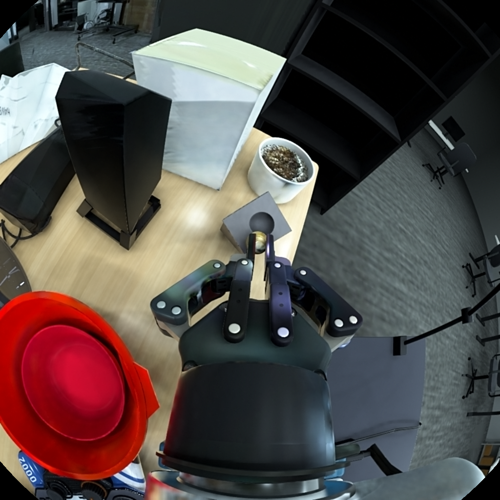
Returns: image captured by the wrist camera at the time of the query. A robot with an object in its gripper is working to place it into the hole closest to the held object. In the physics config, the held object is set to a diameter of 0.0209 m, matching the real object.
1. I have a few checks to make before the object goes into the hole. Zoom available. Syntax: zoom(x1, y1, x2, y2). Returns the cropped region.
zoom(210, 200, 310, 300)
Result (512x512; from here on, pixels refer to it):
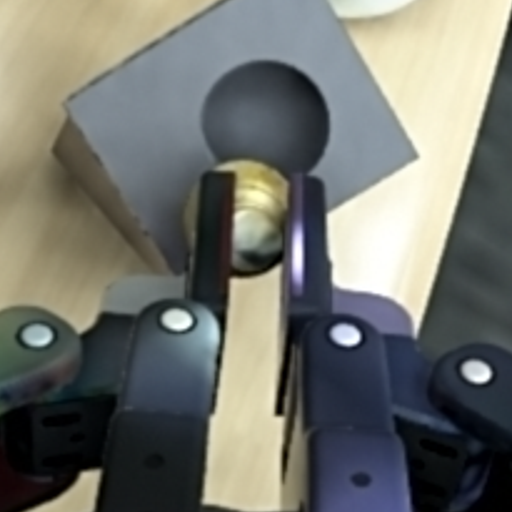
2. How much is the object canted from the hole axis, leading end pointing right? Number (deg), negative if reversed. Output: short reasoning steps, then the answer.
Leading end at [242, 219]
20 mm back along its center line: [247, 233]
If it were straight, that would be at [244, 244]
The difference has a component of 3.0 px right
At about 6.14 px/mm, that's 3.0 / 6.14 = 0.5 mm
Its back end leans asin(0.5 / 20) = 1° that way, so its leading end points left
=> -1
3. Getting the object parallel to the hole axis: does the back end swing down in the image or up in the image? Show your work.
Leading end at [242, 219]
20 mm back along its center line: [247, 233]
If it were straight, that would be at [244, 244]
The difference has a component of 11.5 px up in the image
At about 6.02 px/mm, that's 11.5 / 6.02 = 1.9 mm
Its back end leans asin(1.9 / 20) = 5° that way, so its leading end points down in the image
=> down
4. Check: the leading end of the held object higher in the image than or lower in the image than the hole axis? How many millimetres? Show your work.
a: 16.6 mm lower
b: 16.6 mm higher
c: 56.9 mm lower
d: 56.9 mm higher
Leading end at [242, 219], hole at [265, 125]
Gap along the axis ≈ 2.3 mm
Pushed straight in, it lands at [241, 216]
Its miss has a component of 91.0 px down in the image
Scale that way ≈ 5.49 px/mm
Offset = 91.0 / 5.49 = 16.6 mm
=> a
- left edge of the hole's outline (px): [198, 125]
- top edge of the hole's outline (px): [265, 59]
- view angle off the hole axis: 8 deg
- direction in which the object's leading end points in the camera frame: [-0.01, -0.14, 0.99]
